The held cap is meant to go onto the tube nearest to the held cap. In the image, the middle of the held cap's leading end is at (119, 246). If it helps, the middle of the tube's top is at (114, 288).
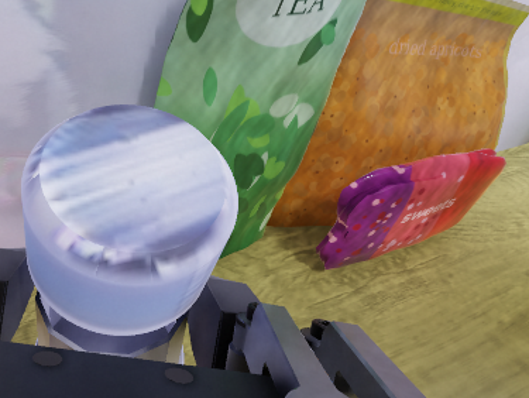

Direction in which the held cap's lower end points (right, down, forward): [-0.15, 0.66, 0.73]
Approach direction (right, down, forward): [-0.09, 0.82, 0.57]
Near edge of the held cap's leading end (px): (111, 337)

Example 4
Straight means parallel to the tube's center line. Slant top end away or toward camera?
away

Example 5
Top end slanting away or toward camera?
toward
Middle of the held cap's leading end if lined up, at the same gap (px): (116, 252)
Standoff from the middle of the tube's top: 15 mm

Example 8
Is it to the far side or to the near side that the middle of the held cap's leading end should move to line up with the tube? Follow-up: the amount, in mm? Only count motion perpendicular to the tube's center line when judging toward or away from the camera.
2 mm to the near side

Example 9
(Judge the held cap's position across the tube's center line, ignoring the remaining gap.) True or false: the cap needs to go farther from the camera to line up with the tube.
False
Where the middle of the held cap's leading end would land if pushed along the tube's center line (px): (117, 282)
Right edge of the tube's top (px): (190, 292)

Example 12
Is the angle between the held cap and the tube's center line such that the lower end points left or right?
Left
